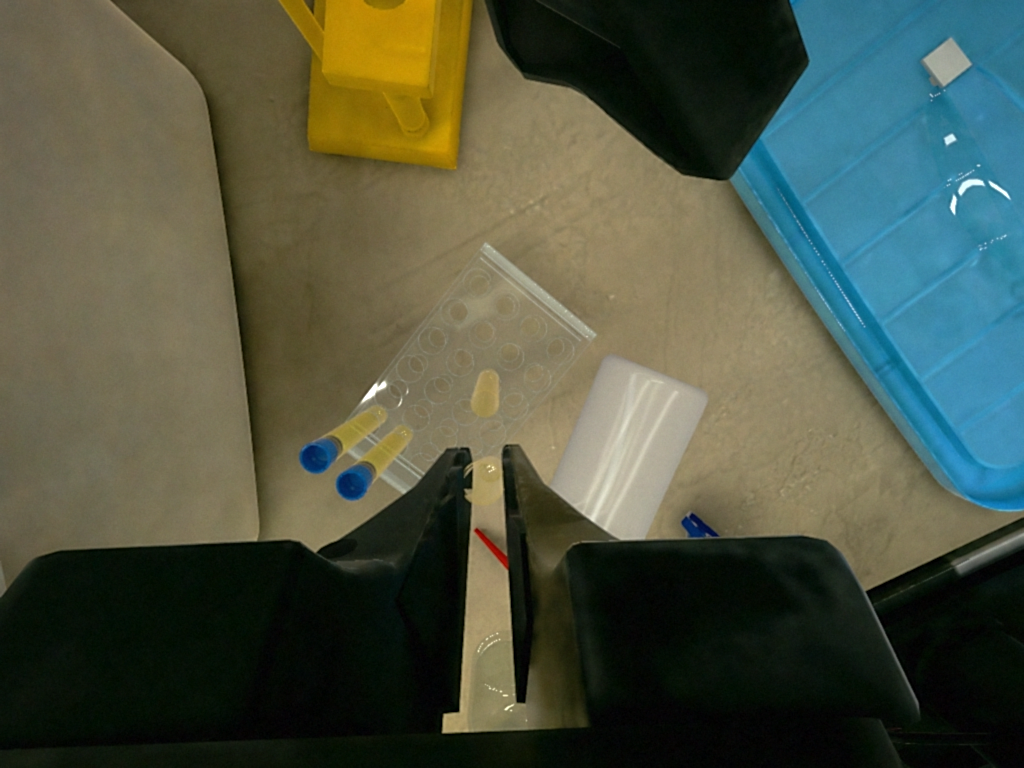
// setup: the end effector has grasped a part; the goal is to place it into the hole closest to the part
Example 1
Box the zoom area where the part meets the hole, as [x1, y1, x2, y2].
[440, 360, 610, 530]
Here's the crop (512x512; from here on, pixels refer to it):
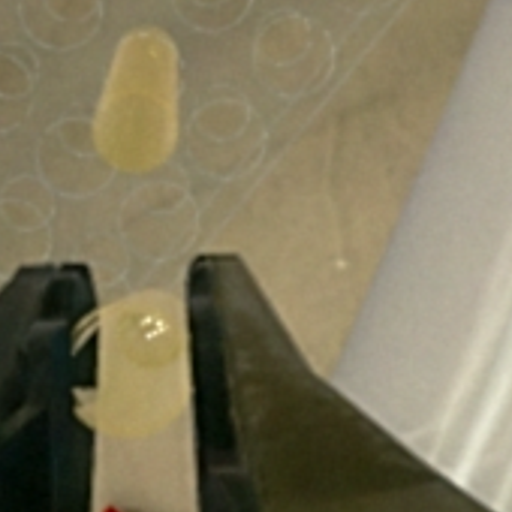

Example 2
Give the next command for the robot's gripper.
Tilt the part's tail end 16° toward the bottom of the picture, pivoting on its leading end. Move the part 2.5 mm toward the top of the picture. Then push it straight in.

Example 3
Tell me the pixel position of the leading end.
(153, 329)

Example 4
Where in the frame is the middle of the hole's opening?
(158, 221)

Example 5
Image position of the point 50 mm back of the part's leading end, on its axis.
(139, 352)

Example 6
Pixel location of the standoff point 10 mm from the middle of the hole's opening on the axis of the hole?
(157, 236)

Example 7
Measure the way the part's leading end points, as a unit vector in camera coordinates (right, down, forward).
[-0.01, 0.13, 0.99]

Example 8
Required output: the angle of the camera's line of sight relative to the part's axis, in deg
3°

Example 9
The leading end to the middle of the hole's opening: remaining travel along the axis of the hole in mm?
Hard to tell when looking along the axis: probably 45 to 72 mm. A look from the side would settle it.

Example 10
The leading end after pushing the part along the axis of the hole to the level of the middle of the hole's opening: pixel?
(158, 235)

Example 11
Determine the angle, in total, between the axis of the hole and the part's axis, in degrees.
16°
